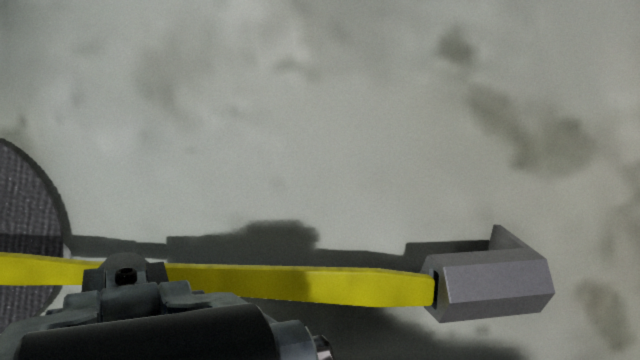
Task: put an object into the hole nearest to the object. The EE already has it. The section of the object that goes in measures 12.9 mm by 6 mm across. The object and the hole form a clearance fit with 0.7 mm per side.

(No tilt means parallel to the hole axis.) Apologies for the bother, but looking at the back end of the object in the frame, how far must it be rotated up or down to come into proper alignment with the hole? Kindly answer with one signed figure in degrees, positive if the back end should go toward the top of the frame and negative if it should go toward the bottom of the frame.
-8°

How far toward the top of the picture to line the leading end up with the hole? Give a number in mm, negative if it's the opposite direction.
0.7

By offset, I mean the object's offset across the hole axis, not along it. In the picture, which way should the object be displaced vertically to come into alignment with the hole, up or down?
Up

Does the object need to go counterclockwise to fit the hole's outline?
No

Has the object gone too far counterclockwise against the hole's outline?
Yes

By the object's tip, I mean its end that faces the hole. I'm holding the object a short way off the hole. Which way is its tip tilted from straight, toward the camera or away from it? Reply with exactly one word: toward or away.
toward

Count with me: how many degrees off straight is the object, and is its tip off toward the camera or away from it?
8 degrees, toward the camera.

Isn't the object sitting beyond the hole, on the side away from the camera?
No

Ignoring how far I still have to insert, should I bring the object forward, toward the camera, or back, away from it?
I should bring it back.

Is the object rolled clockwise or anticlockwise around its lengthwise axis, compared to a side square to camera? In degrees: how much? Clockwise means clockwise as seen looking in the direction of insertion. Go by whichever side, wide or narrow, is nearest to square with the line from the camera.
Clockwise, 17 deg
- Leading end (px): (432, 290)
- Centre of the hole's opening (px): (432, 288)
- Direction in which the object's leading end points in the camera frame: [1.00, 0.07, 0.06]
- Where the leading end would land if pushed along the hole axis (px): (437, 289)
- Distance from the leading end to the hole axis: 3.5 mm
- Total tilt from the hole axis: 11 deg
